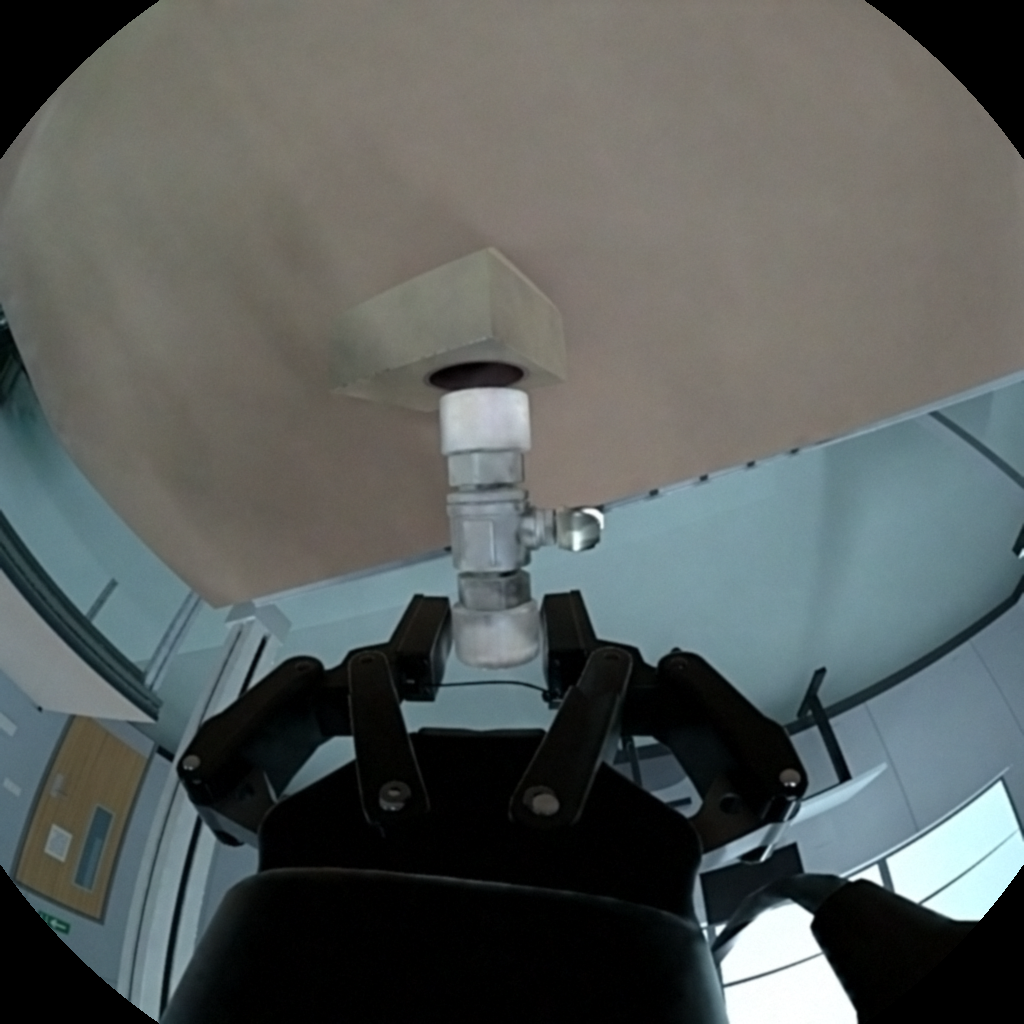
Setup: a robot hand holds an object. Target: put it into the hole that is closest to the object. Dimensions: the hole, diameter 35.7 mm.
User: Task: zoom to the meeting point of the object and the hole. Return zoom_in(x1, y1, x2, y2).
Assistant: zoom_in(270, 300, 670, 700)
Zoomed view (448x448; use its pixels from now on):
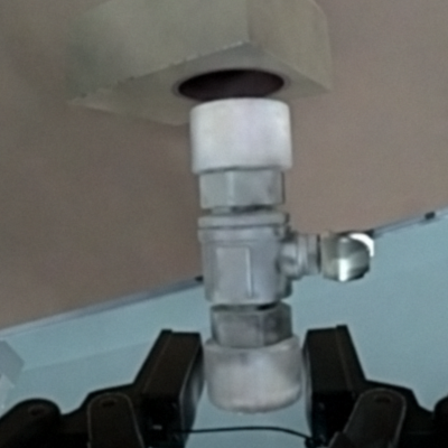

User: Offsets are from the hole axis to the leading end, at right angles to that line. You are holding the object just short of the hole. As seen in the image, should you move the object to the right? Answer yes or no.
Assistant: No

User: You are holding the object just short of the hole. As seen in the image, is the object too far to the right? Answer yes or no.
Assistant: Yes

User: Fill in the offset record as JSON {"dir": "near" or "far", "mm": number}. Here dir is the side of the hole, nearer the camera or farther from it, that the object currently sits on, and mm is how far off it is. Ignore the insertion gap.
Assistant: {"dir": "far", "mm": 3.8}

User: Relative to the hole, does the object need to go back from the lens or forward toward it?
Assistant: Forward toward the lens, 3.8 mm.

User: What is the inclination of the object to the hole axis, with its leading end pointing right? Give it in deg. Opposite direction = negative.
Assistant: 1

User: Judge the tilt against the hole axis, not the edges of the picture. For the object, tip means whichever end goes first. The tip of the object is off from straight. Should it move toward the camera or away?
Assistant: away

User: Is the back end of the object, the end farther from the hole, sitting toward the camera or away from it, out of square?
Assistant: Away from it

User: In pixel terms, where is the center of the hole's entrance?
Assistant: (231, 87)

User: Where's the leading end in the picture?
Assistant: (239, 109)

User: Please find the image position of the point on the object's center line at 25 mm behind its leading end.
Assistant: (242, 182)

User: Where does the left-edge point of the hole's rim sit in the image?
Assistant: (178, 91)

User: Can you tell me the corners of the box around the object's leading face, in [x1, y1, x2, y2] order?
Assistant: [189, 97, 288, 119]

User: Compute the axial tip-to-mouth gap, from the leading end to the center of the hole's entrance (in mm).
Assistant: 7.2

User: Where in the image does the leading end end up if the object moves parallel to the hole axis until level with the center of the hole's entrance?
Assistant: (238, 89)
